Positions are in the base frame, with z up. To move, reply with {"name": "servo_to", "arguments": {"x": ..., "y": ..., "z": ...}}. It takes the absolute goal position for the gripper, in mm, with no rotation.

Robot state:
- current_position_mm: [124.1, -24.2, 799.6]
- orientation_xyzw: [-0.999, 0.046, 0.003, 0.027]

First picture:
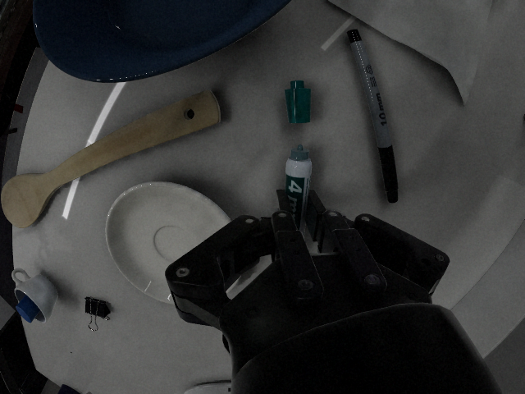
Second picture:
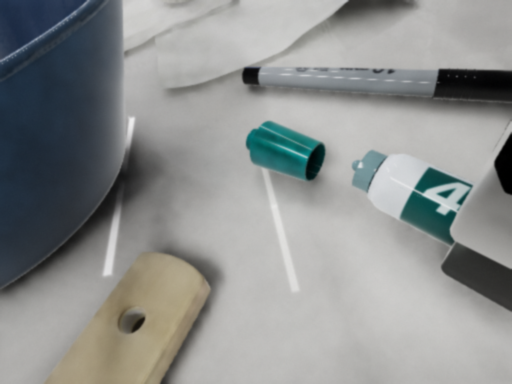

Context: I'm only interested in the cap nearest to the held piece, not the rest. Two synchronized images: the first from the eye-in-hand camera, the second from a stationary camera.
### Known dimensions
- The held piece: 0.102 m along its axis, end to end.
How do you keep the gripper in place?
{"name": "servo_to", "arguments": {"x": 124.1, "y": -24.2, "z": 799.6}}
